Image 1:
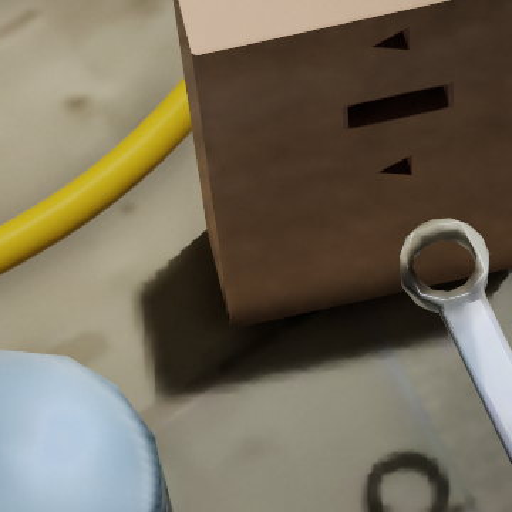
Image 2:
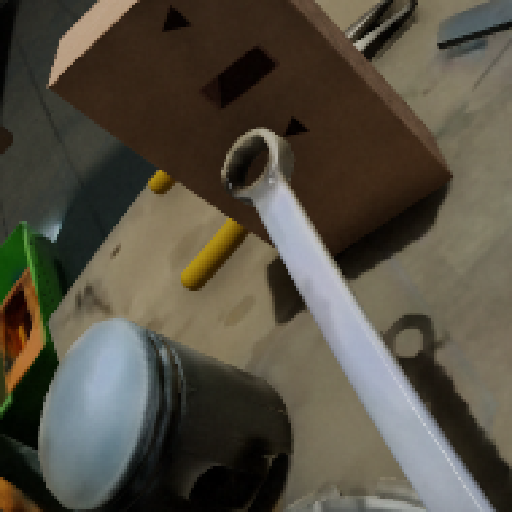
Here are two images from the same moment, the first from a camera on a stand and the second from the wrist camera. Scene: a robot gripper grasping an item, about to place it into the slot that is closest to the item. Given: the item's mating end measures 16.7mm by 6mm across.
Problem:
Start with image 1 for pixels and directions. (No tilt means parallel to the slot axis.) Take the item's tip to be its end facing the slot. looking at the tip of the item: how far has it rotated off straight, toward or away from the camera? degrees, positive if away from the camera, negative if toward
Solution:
-9°
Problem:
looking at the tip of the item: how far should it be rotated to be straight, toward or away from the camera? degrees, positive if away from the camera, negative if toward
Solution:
+9°
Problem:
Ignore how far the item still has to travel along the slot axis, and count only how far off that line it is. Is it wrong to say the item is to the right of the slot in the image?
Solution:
Yes
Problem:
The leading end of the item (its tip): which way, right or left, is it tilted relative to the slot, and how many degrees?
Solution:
Left, 9°
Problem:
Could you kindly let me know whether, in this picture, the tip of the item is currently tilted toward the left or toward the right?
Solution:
The tip is tilted toward the left.
